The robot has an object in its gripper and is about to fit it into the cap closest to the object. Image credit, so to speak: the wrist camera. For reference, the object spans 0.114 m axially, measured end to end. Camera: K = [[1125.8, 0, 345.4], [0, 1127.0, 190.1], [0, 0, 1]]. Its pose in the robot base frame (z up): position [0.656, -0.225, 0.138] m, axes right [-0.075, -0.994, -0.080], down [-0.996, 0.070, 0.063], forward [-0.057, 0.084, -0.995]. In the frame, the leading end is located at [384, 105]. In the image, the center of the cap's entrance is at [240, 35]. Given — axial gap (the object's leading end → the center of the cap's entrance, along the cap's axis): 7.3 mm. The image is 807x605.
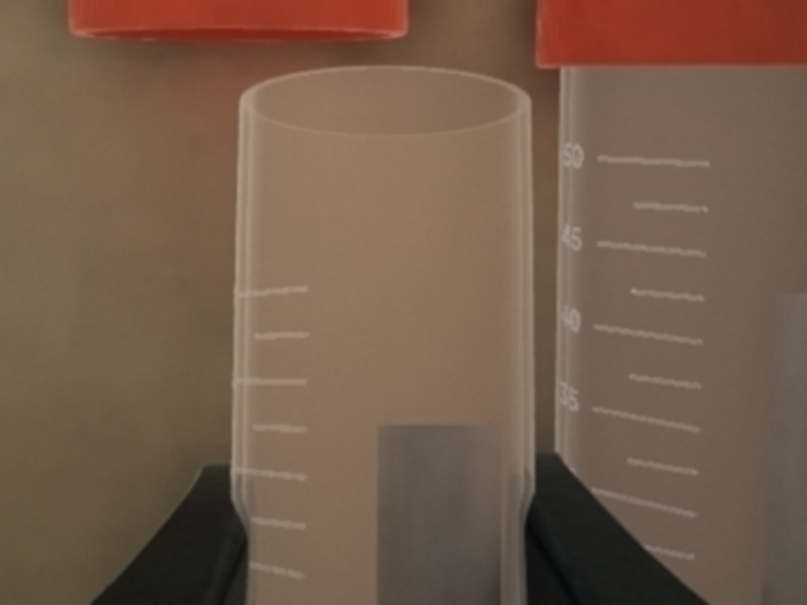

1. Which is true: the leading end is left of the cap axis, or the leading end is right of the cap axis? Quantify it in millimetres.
right, 15 mm

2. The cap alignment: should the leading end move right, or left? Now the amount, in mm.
left, 15 mm

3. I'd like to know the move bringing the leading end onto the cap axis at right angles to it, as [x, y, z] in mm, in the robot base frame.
[1.2, 15.1, -1.1]

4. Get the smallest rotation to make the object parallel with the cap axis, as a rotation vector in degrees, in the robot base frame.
[-1, -15, -1]

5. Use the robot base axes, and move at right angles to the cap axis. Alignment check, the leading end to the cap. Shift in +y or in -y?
+y

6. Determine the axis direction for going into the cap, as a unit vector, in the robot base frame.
[1.00, -0.08, 0.03]

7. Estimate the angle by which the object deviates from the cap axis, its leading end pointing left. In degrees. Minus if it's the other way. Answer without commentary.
-1.1

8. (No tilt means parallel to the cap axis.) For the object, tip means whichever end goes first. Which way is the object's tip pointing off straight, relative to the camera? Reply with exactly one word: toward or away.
away

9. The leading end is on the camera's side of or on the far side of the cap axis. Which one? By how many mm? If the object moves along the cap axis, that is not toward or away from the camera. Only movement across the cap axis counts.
Can't tell exactly from this view: probably between 8 mm to the camera's side and 2 mm to the far side. A closer look or another angle would help.
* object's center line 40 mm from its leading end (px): [382, 505]
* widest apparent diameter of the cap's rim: 308 px
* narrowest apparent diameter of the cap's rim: 14 px
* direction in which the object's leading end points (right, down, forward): [0.01, -0.99, 0.17]
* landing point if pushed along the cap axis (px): [384, 34]
